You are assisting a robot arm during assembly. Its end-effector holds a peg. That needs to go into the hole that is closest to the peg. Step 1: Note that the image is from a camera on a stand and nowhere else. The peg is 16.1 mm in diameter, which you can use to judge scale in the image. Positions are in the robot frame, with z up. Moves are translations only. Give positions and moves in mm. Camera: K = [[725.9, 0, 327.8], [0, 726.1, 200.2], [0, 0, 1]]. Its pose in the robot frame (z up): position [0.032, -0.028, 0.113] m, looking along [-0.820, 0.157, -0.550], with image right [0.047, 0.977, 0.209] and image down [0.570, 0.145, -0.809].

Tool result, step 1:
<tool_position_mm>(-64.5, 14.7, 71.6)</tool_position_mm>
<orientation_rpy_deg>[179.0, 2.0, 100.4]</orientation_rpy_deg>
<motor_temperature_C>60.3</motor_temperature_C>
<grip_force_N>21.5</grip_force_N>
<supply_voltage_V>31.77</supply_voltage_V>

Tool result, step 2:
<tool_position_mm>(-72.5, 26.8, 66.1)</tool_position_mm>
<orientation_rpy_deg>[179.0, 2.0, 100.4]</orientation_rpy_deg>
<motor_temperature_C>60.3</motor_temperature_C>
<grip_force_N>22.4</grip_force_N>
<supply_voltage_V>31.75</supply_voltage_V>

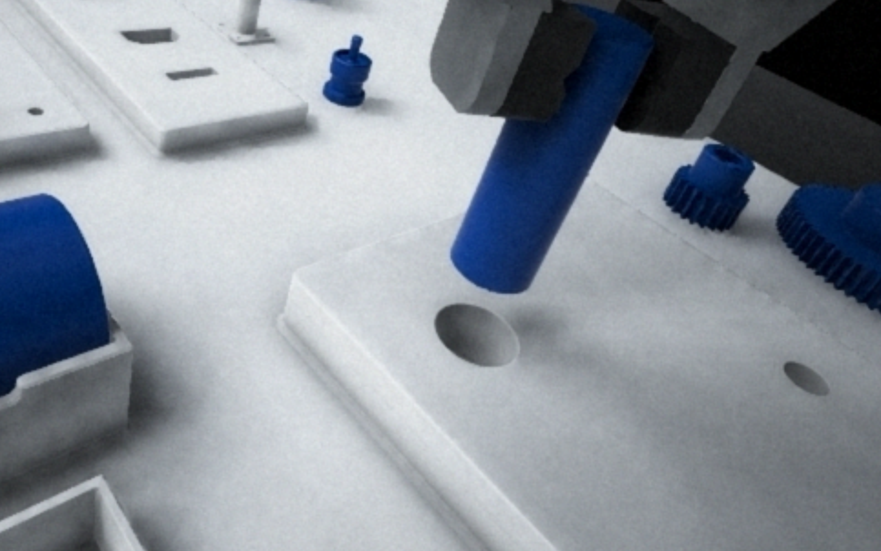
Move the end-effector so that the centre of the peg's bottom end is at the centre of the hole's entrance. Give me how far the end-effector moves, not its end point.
(3.7, 1.2, -13.7)

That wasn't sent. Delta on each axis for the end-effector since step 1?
(-8.0, 12.1, -5.5)

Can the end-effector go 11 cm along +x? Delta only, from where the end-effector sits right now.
(110.0, 0.0, 0.0)
